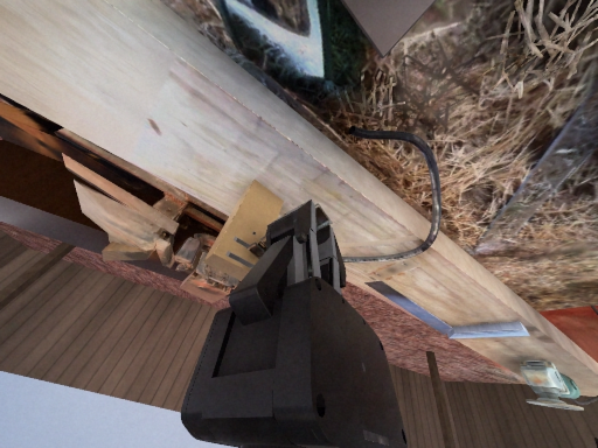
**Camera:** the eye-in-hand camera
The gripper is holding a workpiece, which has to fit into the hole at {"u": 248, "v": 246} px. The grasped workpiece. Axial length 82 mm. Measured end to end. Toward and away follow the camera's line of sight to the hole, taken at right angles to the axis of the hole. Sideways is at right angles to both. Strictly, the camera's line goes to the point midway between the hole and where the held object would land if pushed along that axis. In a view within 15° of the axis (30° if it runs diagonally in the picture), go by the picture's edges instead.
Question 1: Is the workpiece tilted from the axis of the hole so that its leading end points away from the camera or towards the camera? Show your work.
If it were straight, the workpiece would be seen about 34° from end-on
It's seen about 58° from end-on
Its tail end leans 58 - 34 = 24° away from the camera, so its leading end points towards the camera
Answer: Towards
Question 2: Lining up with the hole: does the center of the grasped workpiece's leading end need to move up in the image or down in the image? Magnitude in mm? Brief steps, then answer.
Leading end at (255, 255), hole at (248, 246)
Gap along the axis ≈ 3.5 mm
Pushed straight in, it lands at (254, 256)
Its miss has a component of 11.4 px down in the image
Scale that way ≈ 0.99 px/mm
Offset = 11.4 / 0.99 = 11.5 mm
Answer: Up, 11.5 mm
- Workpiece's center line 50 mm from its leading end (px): (296, 231)
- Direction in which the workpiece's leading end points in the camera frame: [-0.82, 0.49, 0.29]
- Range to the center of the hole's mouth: 20.3 cm
